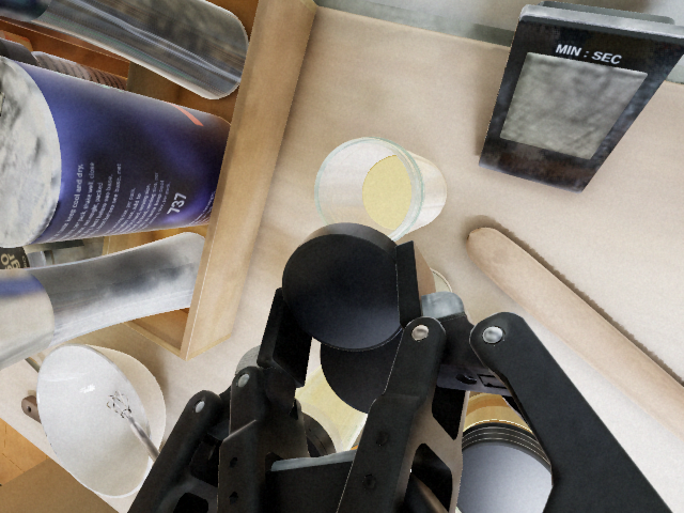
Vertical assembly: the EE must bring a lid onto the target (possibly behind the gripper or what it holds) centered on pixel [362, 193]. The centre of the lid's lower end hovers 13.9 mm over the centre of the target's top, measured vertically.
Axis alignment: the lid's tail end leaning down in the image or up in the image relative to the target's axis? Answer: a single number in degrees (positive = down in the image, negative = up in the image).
16.1

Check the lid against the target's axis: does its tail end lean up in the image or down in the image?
Down

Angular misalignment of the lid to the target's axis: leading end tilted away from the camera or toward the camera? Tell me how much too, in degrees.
Away, 1.4 degrees

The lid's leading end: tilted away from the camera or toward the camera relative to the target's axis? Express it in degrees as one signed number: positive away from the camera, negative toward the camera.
1.4

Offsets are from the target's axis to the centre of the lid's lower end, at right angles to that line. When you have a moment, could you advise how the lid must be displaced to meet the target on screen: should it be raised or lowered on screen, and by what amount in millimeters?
Raised, 33.3 mm

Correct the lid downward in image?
No

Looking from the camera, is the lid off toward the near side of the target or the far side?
Far side

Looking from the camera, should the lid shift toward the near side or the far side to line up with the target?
Near side
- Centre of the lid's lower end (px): [351, 282]
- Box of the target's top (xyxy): [313, 137, 415, 247]
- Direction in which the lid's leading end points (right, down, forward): [0.25, -0.41, 0.88]
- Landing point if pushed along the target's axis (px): [362, 275]
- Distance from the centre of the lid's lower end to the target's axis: 35.2 mm
